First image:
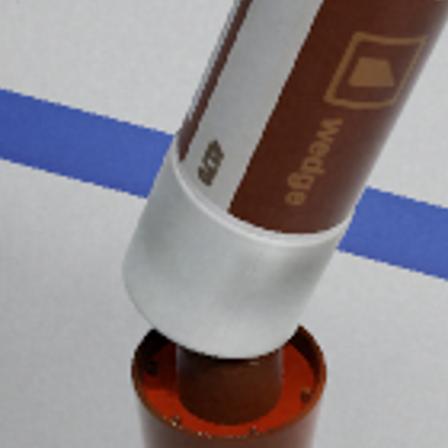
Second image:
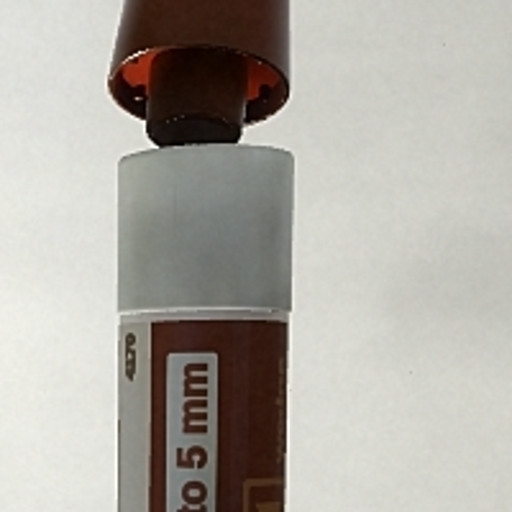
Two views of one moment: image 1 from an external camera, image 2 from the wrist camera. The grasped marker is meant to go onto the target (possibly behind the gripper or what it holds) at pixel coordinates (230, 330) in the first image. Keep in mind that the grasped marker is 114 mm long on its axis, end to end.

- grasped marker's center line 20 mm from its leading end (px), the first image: (280, 141)
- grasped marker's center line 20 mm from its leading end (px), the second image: (202, 354)

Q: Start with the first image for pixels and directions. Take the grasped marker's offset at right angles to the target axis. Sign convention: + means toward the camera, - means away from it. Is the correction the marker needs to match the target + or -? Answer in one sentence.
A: The correction is +.

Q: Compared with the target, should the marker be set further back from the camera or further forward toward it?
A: Further forward
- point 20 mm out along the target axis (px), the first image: (233, 175)
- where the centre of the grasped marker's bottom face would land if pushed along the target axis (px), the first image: (211, 314)
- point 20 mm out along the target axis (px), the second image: (174, 320)
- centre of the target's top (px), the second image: (192, 138)
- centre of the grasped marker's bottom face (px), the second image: (205, 157)

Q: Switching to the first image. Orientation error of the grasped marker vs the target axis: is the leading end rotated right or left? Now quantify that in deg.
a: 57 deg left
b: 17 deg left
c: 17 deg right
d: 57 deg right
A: b
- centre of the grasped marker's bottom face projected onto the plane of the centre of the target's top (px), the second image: (208, 128)
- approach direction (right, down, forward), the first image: [-0.12, 0.70, 0.71]
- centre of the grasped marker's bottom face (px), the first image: (211, 290)

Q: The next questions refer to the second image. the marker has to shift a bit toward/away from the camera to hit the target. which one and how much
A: away, 2.5 mm

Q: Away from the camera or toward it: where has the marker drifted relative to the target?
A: Toward it
